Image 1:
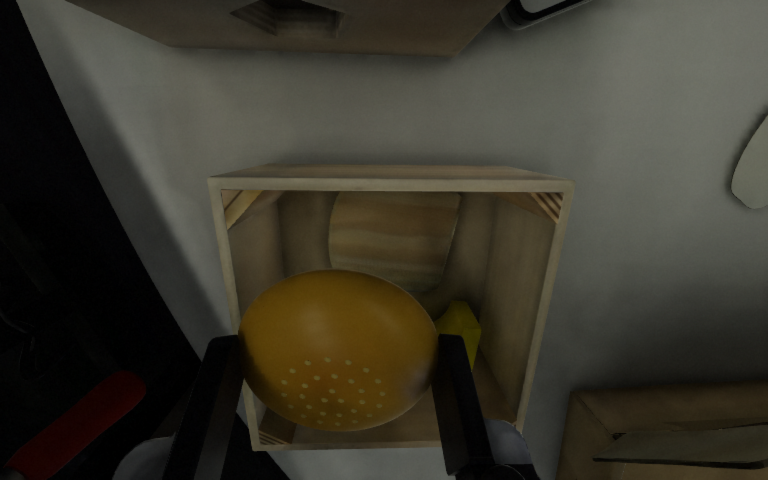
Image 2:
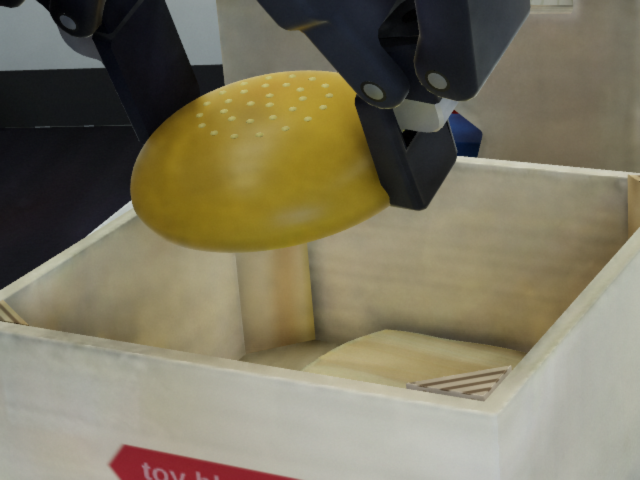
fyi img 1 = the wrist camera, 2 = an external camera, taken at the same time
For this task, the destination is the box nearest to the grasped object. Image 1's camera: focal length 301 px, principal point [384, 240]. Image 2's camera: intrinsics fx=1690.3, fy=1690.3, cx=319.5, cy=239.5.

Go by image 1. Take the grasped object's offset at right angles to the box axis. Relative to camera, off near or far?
Near

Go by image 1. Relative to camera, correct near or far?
Far

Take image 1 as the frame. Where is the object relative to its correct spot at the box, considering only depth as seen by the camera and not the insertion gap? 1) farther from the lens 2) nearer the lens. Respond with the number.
2

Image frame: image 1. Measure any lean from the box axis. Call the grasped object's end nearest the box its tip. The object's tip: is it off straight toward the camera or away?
Toward, by 9°.

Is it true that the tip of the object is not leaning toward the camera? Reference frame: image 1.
No

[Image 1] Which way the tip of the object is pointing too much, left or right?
It points too much to the right.

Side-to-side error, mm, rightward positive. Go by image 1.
-19.5 mm
